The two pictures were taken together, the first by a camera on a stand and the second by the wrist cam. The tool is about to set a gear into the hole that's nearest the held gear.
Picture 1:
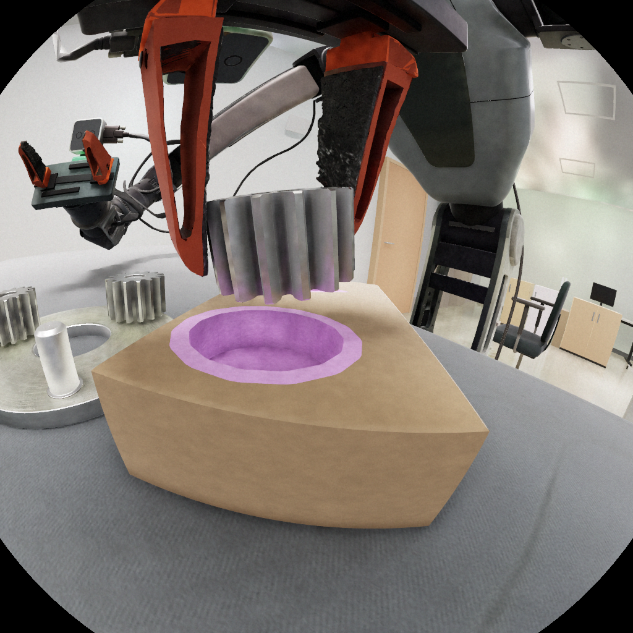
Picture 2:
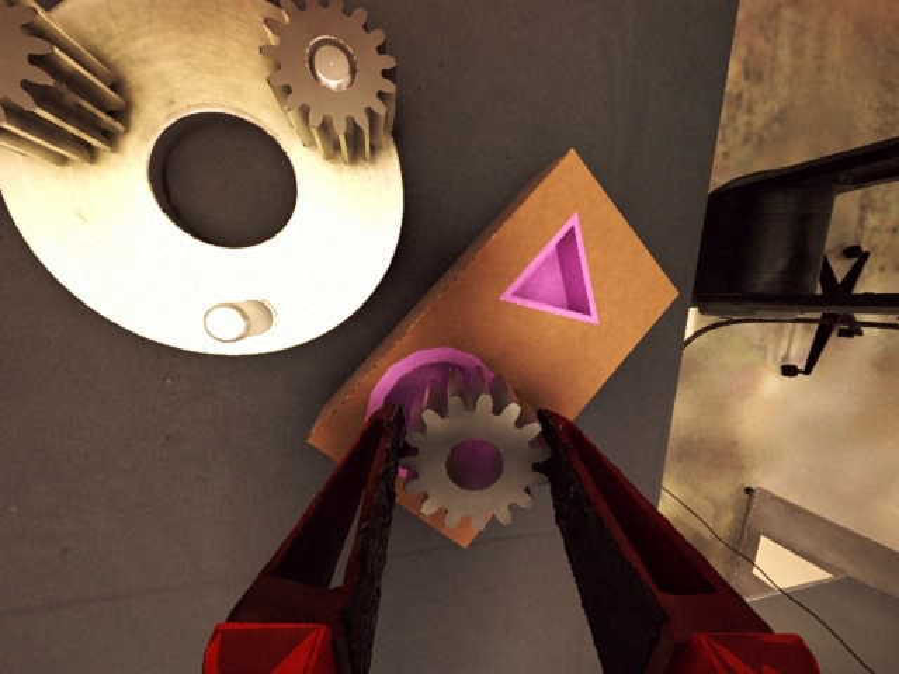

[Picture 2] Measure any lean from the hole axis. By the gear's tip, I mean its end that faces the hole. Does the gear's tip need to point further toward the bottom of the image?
Yes
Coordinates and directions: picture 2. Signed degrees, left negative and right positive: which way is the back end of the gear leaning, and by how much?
-14.2°
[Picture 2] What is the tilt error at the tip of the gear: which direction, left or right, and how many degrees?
Right, 14.2°
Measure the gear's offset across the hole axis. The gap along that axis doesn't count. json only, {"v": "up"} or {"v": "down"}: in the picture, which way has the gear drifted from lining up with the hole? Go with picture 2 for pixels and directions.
{"v": "up"}
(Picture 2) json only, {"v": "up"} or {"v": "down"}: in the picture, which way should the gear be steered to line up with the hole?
{"v": "down"}
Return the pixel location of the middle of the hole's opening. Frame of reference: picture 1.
(266, 332)
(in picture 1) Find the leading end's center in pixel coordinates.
(285, 274)
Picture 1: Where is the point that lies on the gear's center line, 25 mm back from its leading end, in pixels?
(277, 192)
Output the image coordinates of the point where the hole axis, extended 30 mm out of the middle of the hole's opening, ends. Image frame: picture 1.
(273, 228)
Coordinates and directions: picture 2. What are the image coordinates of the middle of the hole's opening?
(438, 417)
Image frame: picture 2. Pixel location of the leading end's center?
(469, 422)
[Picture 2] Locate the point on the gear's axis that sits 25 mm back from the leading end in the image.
(474, 464)
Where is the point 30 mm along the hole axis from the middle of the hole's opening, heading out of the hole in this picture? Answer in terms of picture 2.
(458, 454)
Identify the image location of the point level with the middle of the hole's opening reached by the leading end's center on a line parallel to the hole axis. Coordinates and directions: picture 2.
(457, 406)
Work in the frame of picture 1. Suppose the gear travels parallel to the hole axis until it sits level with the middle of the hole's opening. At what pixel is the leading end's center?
(281, 325)
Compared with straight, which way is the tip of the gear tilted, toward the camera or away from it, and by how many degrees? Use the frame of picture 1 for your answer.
Away from the camera, 10.2°
